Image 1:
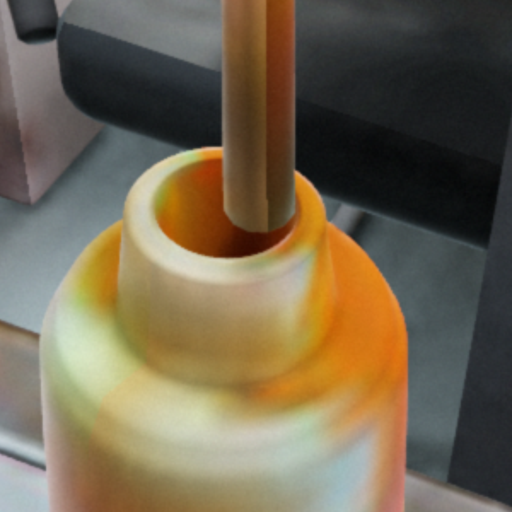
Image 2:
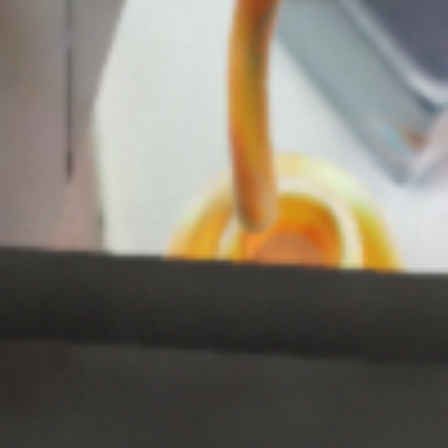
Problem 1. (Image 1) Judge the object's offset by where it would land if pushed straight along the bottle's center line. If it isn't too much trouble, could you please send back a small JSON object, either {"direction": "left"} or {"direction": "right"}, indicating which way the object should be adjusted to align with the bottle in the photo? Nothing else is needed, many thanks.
{"direction": "left"}
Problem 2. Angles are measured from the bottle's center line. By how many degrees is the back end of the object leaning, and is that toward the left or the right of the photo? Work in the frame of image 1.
4°, toward the left.
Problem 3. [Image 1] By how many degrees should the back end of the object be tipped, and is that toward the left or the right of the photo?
4°, toward the right.
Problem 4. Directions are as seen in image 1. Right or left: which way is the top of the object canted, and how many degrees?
Left, 4 degrees
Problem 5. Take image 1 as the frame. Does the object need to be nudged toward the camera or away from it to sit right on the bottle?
Away from it
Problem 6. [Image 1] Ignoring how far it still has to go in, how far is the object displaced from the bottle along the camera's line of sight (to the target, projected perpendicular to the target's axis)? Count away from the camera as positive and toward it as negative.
-5.7 mm
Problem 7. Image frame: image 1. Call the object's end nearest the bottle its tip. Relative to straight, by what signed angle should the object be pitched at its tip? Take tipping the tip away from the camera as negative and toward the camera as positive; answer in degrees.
+6°
